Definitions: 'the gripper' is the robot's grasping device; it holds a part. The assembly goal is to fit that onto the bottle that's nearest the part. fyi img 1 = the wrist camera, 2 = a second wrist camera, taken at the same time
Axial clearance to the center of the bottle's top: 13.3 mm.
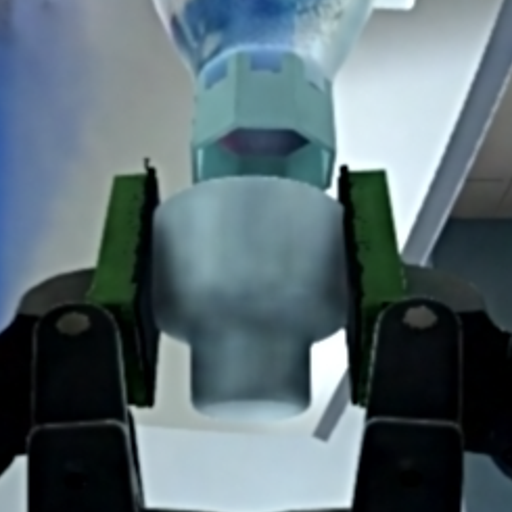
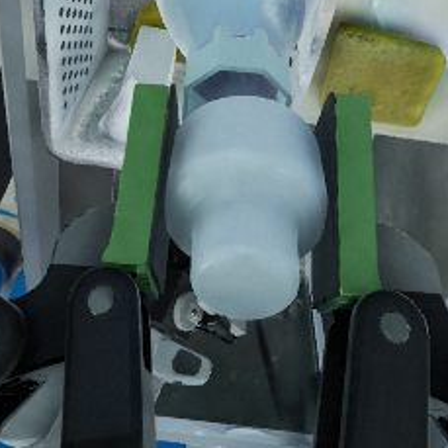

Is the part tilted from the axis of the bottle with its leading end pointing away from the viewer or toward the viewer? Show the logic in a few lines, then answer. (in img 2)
If it were straight, the part would be seen about 47° from end-on
It's seen about 39° from end-on
Its tail end leans 47 - 39 = 8° toward the viewer, so its leading end points away from the viewer
Answer: Away
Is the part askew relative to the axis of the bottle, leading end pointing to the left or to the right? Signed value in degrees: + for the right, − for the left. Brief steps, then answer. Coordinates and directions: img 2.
Leading end at [243, 154]
30 mm back along its center line: [244, 260]
If it were straight, that would be at [245, 274]
The difference has a component of 0.7 px to the left
At about 5.42 px/mm, that's 0.7 / 5.42 = 0.1 mm
Its tail end leans asin(0.1 / 30) = 0° that way
Answer: 0
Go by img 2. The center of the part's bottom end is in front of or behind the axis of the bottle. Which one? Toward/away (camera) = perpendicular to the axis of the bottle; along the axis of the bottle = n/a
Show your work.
Img 2: leading end at [243, 154], bottle at [235, 109]
Img 1: leading end at [250, 219], bottle at [262, 169]
Let g be the gap along the axis, d the offset away from img 2's camera, and s the offset to the right in img 2
s ≈ 1.9 mm
In img 2 it looks 10.6 mm out along the axis: 0.67 g + 0.74 d - 0.01 s = 10.6
In img 1 it looks 9.2 mm out along the axis: 0.78 g - 0.62 d + 0.06 s = 9.2
Solving: g = 13.4 mm, d = 2.2 mm
Answer: Behind
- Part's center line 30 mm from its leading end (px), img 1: [251, 378]
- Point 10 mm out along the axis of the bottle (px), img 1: [262, 211]
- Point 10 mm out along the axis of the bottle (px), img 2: [235, 137]
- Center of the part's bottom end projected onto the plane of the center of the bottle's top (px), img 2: [243, 116]
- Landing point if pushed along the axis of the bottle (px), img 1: [251, 162]
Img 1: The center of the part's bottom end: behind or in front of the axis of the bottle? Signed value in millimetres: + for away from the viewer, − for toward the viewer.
-2.0
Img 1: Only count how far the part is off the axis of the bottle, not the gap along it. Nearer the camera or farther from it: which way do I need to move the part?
Farther from it.
